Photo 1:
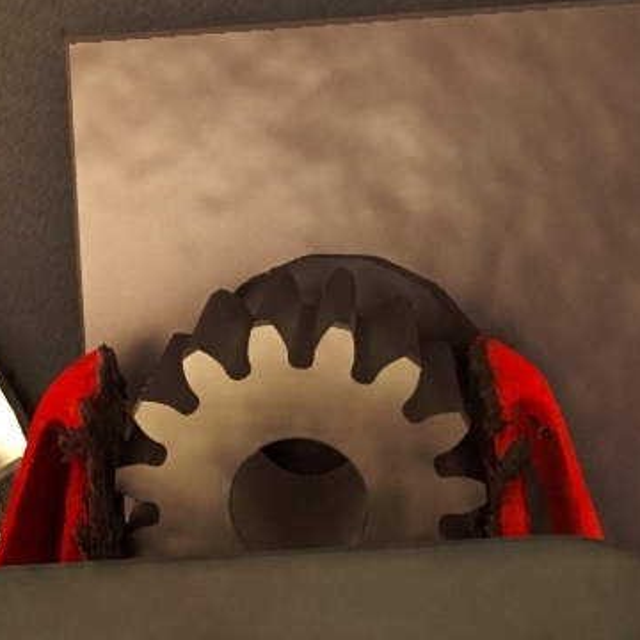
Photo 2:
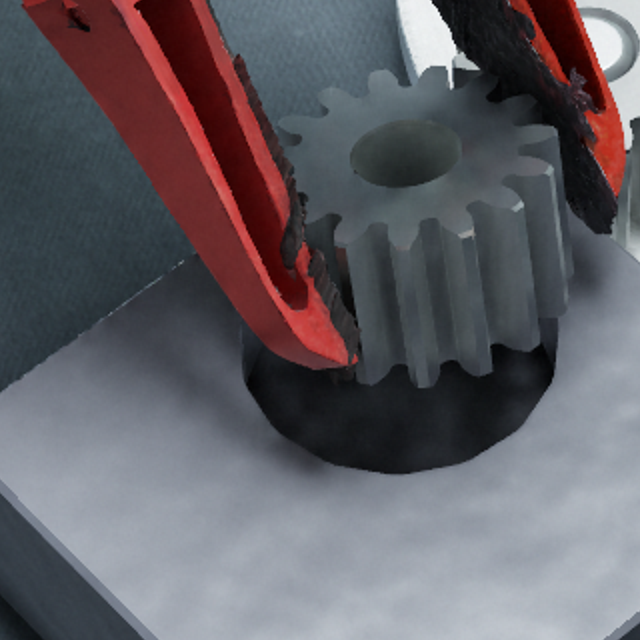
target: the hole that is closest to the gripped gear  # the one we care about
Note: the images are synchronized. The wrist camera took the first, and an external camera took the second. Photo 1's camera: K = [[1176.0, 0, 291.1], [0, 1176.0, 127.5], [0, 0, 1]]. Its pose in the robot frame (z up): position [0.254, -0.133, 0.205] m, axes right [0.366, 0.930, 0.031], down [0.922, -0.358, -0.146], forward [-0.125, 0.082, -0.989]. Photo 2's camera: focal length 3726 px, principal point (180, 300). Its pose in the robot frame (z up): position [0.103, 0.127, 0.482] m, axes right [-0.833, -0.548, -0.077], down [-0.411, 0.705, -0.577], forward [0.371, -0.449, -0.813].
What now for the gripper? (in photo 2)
Swing the gripped gear's rear end 4.7° to the right and 15.8° nearer to the camera, pivoting on its leading end. Move the gripped gear 4.4 mm to the left and 2.1 mm nearer to the camera. Then slide it straight in.
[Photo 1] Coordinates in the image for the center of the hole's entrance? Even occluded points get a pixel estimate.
(340, 419)
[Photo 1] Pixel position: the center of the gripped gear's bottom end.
(308, 419)
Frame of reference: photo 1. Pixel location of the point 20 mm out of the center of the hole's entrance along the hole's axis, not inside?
(352, 435)
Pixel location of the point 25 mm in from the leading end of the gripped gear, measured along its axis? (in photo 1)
(298, 503)
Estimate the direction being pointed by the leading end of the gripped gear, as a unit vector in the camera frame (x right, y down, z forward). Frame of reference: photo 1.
[0.06, -0.13, 0.99]
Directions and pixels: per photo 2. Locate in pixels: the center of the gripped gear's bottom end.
(426, 293)
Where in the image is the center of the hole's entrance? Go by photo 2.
(398, 339)
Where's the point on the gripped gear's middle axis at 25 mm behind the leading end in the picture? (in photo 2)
(406, 155)
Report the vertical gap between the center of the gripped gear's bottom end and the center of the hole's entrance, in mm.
8.1 mm
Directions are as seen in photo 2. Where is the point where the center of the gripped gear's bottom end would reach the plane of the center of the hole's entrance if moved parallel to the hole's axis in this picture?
(428, 326)
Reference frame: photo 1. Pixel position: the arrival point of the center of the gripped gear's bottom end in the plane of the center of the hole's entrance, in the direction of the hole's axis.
(306, 414)
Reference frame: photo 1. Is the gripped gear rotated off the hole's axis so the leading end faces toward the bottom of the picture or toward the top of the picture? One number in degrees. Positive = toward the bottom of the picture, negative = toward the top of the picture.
-15.6
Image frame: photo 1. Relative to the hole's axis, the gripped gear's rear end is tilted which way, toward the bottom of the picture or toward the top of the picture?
down
